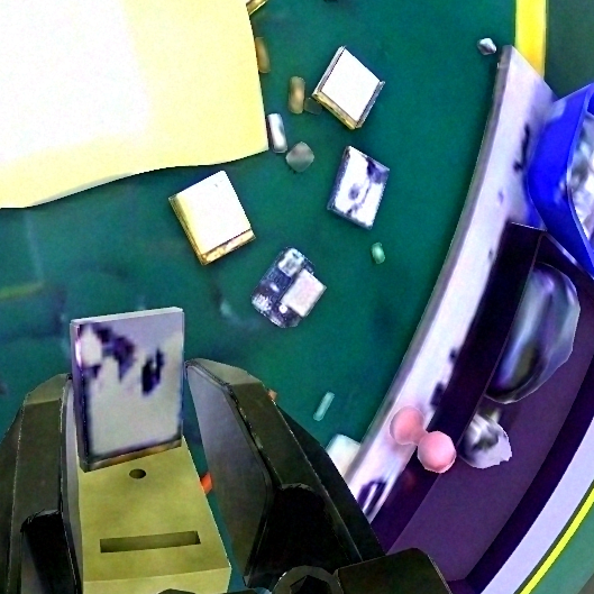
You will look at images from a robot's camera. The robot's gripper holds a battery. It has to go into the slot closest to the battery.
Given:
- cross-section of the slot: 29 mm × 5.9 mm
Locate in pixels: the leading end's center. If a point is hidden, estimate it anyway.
(132, 456)
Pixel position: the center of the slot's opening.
(150, 542)
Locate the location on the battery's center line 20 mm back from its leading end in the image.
(130, 381)
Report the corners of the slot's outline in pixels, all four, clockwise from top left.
(99, 538), (196, 530), (201, 543), (100, 553)
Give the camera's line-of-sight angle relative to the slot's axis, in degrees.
44.6°
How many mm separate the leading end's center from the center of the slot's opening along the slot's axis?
31.2 mm
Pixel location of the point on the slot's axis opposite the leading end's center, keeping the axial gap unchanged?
(151, 455)
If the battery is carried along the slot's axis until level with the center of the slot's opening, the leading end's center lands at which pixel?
(133, 543)
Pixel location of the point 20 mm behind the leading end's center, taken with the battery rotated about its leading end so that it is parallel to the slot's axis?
(130, 385)
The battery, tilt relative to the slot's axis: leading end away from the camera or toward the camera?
Toward
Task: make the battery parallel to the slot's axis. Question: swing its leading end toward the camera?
No
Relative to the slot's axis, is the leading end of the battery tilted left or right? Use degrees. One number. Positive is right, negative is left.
0.0
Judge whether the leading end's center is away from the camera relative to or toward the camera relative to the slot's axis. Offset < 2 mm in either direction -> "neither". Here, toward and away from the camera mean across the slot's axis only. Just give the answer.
neither
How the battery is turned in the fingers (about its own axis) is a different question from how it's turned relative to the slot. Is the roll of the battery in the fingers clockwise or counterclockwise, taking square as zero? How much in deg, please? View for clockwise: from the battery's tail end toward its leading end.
Counterclockwise, 21.9°
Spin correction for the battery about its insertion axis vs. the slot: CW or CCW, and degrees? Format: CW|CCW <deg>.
CW 22.6
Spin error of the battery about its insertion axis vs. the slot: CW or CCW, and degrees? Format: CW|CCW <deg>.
CCW 22.6
